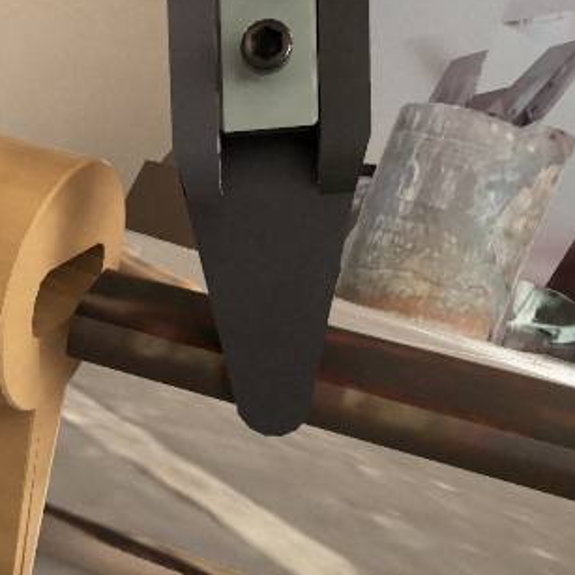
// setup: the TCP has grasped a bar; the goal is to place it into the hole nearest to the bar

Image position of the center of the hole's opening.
(70,288)
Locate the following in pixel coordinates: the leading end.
(87,309)
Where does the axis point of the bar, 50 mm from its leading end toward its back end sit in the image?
(459,409)
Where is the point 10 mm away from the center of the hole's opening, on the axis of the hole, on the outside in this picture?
(135,309)
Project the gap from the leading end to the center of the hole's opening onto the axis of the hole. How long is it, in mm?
2.7 mm
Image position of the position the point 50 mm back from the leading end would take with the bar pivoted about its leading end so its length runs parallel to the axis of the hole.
(468,437)
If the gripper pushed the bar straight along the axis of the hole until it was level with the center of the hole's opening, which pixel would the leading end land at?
(71,303)
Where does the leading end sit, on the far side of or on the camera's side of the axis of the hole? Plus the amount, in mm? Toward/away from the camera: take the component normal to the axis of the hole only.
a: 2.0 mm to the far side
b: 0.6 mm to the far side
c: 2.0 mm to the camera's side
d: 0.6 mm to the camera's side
a
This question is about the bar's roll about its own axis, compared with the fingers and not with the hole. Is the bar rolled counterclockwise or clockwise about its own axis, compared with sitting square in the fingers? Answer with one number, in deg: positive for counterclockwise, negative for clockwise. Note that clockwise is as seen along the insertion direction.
17
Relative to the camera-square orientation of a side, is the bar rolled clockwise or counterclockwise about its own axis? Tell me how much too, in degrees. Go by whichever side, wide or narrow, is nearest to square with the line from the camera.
Counterclockwise, 26 degrees
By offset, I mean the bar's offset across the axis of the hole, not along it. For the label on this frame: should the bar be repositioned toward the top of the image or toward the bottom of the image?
Top
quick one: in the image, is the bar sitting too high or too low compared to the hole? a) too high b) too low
b
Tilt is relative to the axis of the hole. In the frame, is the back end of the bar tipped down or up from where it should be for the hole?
up
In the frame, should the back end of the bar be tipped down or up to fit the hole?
down
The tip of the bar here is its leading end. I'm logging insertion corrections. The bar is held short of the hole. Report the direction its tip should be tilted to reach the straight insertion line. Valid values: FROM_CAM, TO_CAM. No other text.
FROM_CAM
